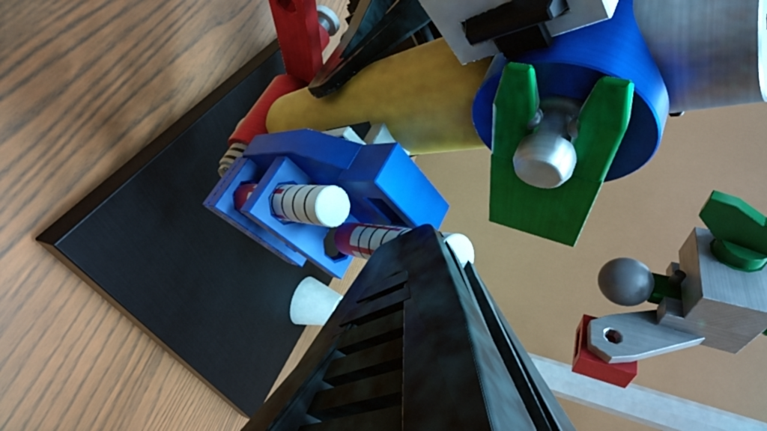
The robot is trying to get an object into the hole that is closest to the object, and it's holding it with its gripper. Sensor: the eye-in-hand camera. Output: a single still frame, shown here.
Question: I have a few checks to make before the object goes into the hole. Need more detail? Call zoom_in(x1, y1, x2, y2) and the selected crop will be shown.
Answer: zoom_in(310, 170, 440, 300)
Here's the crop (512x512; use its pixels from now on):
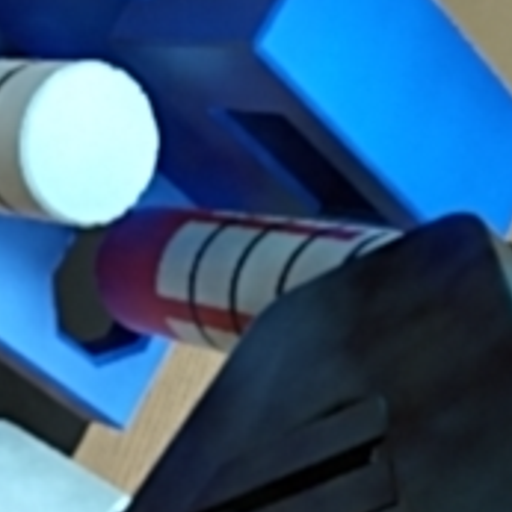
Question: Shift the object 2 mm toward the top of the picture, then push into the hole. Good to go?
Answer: No. That move goes the wrong way. Swing the object's back end 11° further from the camera, pivoting on its leading end. Shift the object 2 mm toward the bottom of the picture. Then slide it straight in.
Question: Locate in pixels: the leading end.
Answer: x=135, y=265
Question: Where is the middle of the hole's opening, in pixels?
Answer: x=112, y=288
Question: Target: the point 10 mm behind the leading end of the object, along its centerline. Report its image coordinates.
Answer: x=204, y=278
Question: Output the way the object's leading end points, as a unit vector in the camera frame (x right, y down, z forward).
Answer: [-0.53, -0.04, 0.84]
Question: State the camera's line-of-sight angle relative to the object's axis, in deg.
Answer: 27
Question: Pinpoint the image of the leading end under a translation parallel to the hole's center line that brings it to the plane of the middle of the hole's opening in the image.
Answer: x=119, y=262
